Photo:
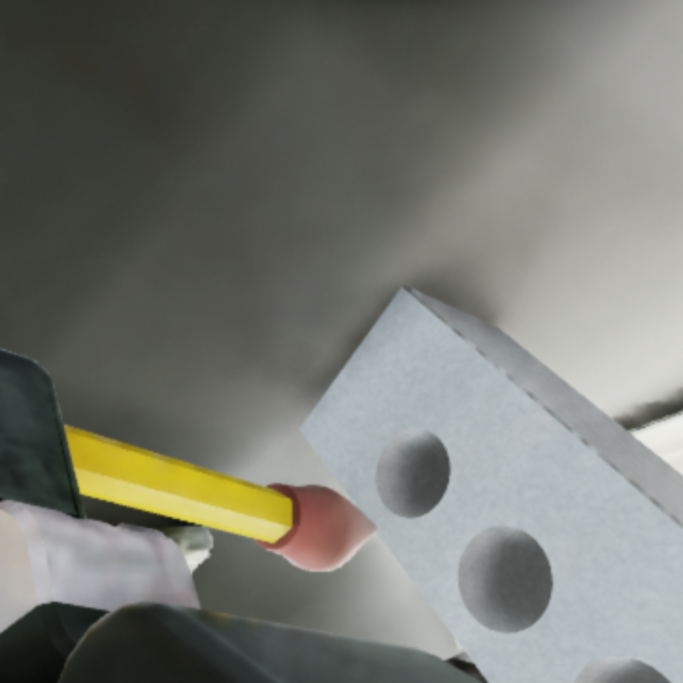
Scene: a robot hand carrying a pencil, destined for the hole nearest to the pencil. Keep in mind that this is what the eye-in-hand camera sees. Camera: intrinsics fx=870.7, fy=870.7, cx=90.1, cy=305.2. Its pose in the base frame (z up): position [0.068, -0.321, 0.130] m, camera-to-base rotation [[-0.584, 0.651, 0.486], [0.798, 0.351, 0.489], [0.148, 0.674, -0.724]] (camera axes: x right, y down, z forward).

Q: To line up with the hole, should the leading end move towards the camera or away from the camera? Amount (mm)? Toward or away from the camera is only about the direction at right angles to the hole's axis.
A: 2 mm towards
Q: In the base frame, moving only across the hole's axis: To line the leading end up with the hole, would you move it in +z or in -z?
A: +z
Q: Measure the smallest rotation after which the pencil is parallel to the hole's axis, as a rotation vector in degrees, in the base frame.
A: [5, 0, 7]
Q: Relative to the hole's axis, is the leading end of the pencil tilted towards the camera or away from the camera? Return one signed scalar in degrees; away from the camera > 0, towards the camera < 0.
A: 9
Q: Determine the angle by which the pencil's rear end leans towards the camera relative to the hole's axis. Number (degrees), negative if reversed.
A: 9
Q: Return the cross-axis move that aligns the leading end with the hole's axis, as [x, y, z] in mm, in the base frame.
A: [-1.3, -0.1, 1.6]
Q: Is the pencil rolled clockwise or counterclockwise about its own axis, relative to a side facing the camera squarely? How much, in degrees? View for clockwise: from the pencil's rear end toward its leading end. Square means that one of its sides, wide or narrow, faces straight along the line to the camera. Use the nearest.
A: 33° clockwise
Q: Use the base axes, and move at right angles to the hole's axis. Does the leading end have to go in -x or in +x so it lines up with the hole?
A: -x
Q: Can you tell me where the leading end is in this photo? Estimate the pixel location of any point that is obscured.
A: (360, 540)
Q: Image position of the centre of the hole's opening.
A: (502, 578)
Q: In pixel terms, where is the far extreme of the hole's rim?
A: (458, 567)
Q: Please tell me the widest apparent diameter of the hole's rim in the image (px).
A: 108
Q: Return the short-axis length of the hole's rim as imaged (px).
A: 94
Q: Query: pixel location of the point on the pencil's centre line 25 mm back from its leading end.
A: (257, 511)
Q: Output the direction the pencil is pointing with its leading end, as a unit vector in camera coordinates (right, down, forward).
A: [0.76, 0.32, 0.57]
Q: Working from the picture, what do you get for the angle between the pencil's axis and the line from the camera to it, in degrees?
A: 34
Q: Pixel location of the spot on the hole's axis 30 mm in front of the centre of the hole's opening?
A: (382, 548)
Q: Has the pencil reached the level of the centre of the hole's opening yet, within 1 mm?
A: no
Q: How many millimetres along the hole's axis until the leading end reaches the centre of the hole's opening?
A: 33 mm
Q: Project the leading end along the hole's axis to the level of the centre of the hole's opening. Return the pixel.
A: (492, 573)
